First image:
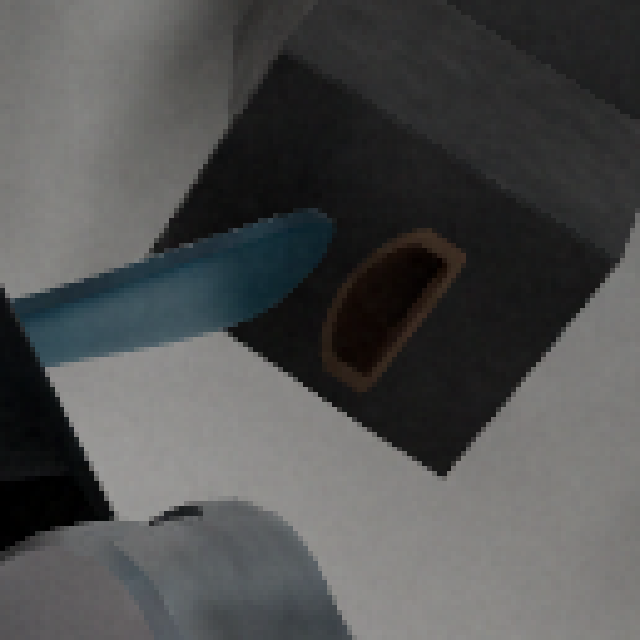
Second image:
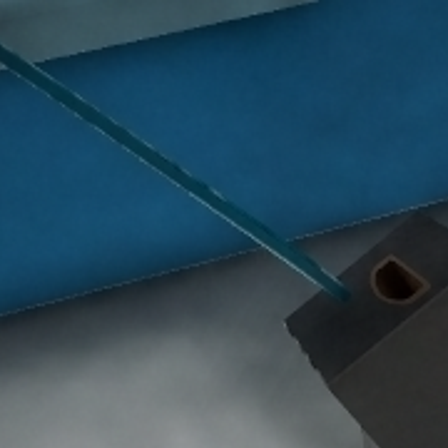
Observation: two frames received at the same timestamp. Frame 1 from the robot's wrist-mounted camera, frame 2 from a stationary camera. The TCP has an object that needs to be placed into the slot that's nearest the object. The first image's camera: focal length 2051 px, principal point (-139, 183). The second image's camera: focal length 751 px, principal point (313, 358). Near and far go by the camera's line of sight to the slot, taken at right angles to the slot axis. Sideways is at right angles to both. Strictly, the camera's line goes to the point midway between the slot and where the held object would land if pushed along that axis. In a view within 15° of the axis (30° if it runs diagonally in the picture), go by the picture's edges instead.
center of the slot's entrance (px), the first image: (380, 304)
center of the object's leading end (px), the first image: (312, 250)
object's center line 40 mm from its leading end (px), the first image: (97, 301)
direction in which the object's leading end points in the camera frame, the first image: [0.61, -0.08, 0.79]
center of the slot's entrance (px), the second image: (393, 282)
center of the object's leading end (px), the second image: (347, 296)
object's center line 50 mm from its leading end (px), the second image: (109, 142)
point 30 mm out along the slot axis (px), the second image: (302, 155)
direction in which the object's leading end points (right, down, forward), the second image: [0.81, 0.49, 0.33]
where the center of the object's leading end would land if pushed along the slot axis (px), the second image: (355, 306)
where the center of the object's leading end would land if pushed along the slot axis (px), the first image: (319, 239)
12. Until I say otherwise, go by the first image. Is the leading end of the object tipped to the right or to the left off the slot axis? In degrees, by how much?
right, 17 degrees
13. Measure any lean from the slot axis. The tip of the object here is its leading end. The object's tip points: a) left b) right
b
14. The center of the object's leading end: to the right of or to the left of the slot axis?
left
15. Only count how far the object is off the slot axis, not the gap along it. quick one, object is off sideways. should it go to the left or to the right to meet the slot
to the right
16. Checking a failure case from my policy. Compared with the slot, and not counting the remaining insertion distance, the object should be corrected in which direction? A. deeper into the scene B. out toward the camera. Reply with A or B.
A
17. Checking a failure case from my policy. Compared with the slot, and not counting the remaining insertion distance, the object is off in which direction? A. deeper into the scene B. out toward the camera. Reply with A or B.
B
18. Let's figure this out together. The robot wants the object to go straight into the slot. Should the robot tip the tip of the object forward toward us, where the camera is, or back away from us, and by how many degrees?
Forward toward us, 11 degrees.
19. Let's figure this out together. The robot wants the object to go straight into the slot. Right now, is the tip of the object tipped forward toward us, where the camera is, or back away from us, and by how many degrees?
Back away from us, 11 degrees.
